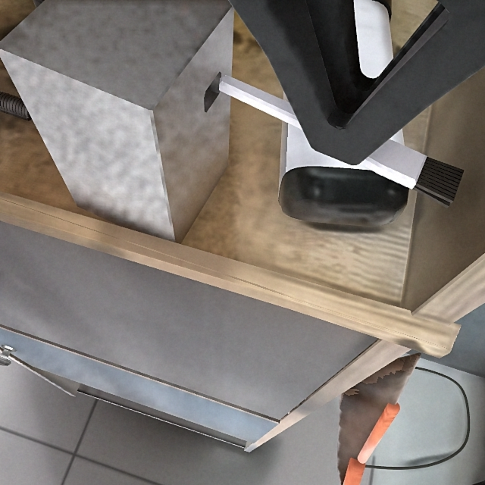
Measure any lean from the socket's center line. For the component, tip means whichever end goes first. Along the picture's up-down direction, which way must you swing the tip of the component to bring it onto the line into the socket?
Downward
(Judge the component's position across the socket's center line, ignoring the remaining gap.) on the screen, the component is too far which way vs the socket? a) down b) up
b
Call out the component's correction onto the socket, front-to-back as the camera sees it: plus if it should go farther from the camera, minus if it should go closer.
-2.5 mm
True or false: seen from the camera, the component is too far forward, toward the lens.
False
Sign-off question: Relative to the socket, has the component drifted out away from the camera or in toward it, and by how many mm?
Out away from the camera, 2.5 mm
